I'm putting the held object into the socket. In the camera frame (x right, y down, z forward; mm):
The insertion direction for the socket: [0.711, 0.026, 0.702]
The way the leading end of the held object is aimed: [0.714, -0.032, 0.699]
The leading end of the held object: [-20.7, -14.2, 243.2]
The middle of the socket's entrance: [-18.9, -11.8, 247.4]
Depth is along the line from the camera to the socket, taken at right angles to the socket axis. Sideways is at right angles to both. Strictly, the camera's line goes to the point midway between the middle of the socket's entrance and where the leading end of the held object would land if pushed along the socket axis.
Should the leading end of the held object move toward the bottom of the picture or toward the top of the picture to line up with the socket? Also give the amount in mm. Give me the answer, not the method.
2.5 mm down

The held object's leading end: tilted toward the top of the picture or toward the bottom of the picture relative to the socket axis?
up

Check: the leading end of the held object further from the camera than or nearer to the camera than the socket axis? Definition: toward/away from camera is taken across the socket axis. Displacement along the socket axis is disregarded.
nearer
